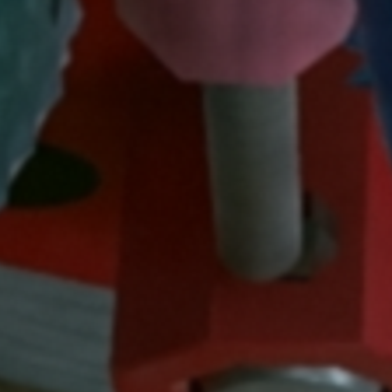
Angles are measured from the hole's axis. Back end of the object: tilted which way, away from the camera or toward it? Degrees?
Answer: Away from the camera, 6°
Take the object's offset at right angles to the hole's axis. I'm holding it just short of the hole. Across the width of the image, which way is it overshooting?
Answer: To the left.
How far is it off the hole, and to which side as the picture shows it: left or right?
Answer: 1.9 mm to the left
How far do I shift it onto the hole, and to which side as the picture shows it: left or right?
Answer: 1.9 mm to the right
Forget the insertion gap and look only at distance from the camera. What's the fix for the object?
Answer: Move it away from the camera.
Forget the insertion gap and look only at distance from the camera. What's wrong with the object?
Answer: Too close to the camera.
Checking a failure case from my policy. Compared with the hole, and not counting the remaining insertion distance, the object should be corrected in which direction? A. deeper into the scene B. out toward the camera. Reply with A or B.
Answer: A
